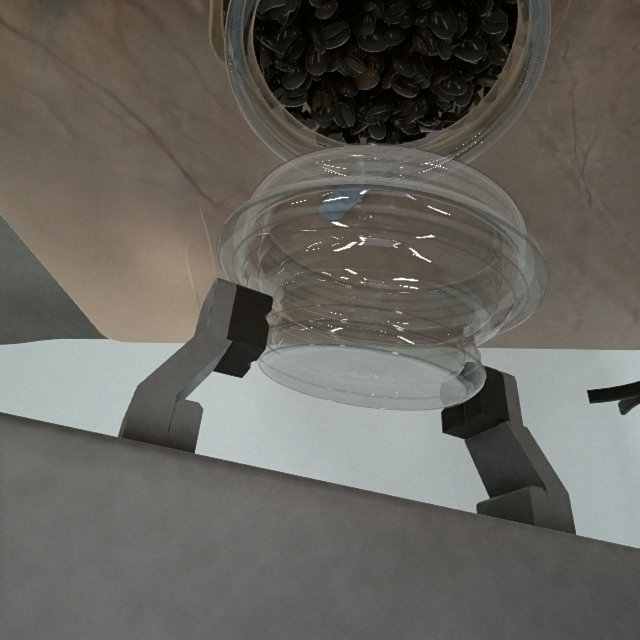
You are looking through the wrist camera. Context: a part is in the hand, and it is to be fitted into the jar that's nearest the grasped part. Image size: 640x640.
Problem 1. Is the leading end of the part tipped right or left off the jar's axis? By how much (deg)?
right, 7 deg

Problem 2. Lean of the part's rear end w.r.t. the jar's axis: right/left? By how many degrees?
left, 7 deg

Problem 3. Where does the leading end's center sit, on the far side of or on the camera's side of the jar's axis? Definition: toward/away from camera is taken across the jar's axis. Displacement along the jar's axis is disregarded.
far side

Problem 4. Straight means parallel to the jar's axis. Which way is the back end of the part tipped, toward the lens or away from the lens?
Away from the lens

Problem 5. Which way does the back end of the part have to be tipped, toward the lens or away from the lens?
Toward the lens
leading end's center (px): (382, 233)
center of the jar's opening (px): (381, 78)
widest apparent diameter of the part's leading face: 275 px
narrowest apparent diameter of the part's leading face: 151 px
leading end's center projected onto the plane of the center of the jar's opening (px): (381, 141)
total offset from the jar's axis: 23.9 mm
